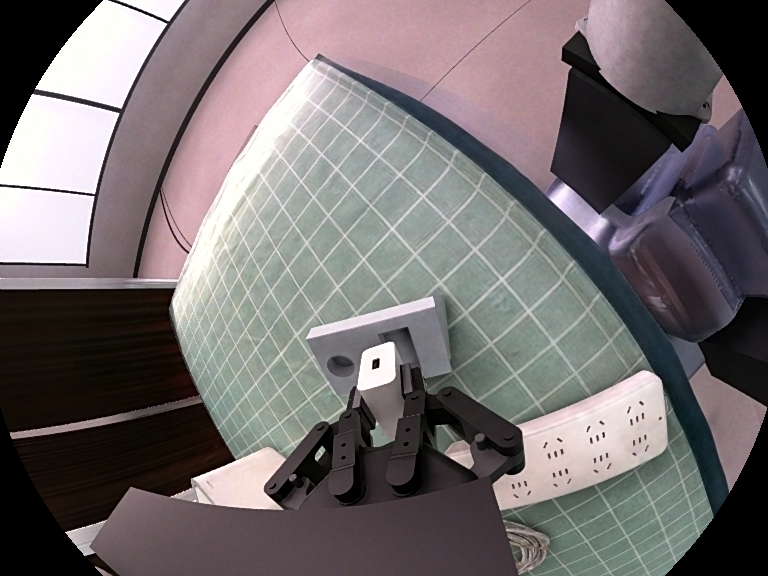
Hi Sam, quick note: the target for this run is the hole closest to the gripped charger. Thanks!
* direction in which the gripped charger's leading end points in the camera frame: [0.01, -0.31, 0.95]
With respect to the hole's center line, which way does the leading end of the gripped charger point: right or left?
left
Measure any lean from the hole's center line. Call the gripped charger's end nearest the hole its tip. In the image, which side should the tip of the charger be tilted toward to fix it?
Right
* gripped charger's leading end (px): [389, 370]
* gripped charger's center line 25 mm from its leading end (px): [390, 389]
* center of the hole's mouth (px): [401, 353]
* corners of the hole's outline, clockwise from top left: [377, 334], [407, 326], [422, 370], [394, 377]
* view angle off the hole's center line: 37°
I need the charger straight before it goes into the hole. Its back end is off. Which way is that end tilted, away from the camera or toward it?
Toward the camera.
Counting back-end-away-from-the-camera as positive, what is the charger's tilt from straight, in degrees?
-5 degrees
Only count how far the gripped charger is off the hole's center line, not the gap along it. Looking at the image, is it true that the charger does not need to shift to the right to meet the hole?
No
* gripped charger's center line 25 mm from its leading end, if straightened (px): [388, 392]
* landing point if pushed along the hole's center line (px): [390, 352]
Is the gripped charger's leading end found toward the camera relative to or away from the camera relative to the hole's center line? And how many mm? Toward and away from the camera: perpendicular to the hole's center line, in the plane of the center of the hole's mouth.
0.9 mm toward
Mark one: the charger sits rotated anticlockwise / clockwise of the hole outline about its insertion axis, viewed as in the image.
anticlockwise
